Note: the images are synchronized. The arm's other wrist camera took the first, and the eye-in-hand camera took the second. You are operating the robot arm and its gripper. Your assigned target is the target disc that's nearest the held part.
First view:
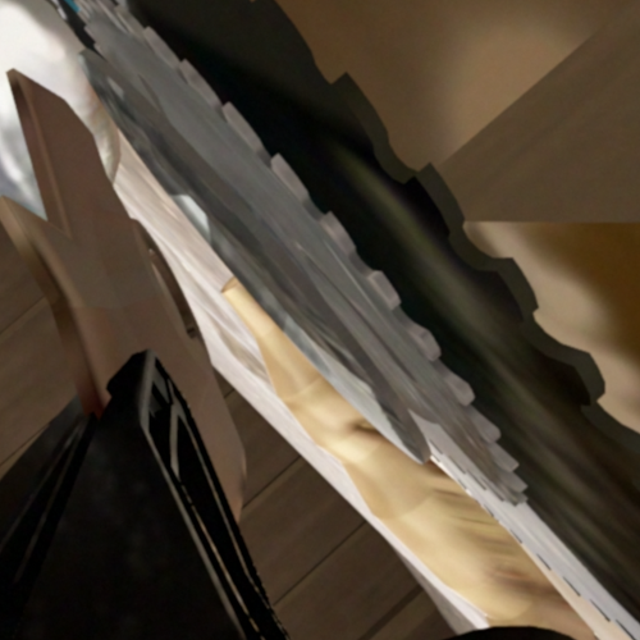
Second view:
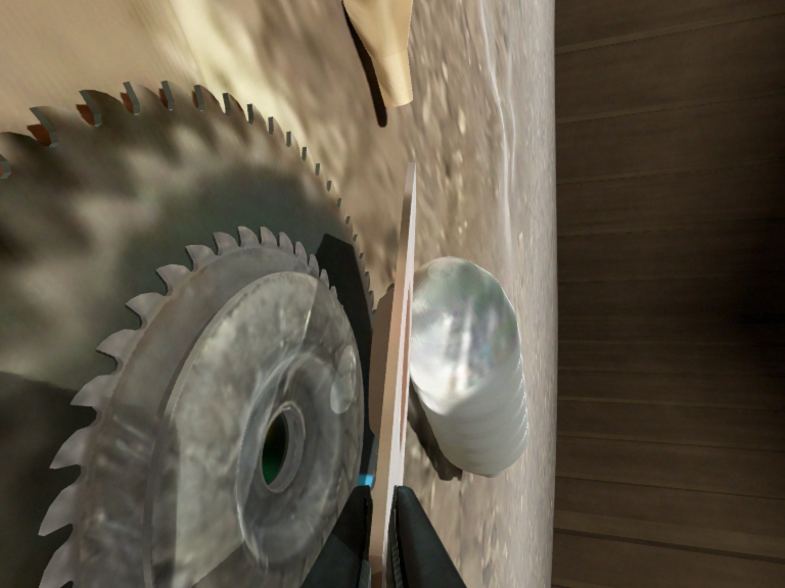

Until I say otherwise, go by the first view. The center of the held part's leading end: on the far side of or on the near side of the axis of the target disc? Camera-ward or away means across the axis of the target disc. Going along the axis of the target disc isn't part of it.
far side

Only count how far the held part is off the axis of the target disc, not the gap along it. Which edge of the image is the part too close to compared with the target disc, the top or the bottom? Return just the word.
top

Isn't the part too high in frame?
Yes

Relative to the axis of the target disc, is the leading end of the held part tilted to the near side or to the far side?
near side

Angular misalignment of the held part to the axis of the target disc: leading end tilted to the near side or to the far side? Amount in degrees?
6° to the near side

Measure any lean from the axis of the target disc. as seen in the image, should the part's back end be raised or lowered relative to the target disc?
it should be lowered.

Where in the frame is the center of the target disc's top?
x=242, y=277

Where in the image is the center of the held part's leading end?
x=173, y=295

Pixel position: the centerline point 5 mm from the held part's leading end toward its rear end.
x=153, y=305

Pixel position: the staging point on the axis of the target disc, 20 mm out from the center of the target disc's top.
x=161, y=348

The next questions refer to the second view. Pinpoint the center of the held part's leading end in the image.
x=377, y=363

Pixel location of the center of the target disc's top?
x=300, y=440

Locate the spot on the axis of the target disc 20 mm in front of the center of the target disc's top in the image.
x=373, y=447

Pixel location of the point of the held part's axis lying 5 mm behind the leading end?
x=394, y=364

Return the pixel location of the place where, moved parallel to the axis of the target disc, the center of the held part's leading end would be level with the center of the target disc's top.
x=337, y=362

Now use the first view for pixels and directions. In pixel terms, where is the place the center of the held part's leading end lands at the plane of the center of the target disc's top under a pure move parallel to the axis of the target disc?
x=216, y=257

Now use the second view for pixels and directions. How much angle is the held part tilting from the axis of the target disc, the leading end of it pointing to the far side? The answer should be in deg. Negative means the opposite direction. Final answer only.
-15

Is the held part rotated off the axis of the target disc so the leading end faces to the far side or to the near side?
near side
